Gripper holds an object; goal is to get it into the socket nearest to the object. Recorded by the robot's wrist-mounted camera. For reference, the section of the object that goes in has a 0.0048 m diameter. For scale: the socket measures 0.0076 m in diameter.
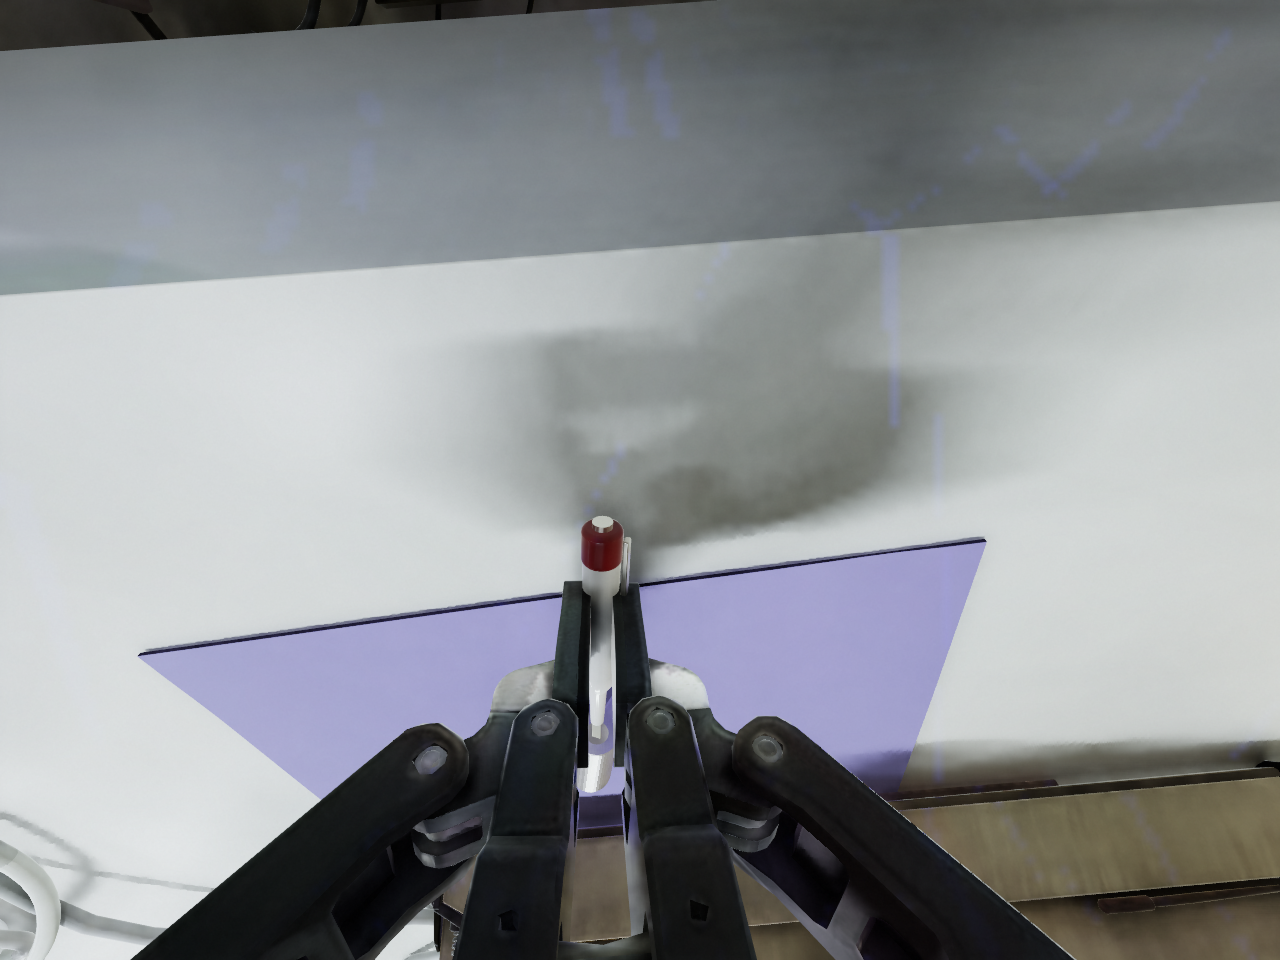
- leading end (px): (596, 736)
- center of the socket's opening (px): (597, 732)
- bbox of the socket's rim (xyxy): [585, 721, 608, 744]
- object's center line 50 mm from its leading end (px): (600, 615)
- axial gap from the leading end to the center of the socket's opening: 9.3 mm
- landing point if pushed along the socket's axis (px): (594, 750)
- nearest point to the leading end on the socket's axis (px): (599, 717)

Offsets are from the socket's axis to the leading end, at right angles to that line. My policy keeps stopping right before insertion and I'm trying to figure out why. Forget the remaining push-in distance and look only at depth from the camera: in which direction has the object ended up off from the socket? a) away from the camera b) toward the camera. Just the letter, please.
b

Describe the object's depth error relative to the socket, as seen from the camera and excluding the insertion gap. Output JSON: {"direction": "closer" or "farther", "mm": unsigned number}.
{"direction": "closer", "mm": 5.9}

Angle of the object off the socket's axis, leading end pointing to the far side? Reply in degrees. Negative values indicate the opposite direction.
-6.9

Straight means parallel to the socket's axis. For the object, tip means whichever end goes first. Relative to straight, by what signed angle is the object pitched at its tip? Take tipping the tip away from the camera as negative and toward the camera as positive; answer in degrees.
+6.9°

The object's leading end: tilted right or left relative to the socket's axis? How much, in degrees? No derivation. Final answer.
right, 4.7°
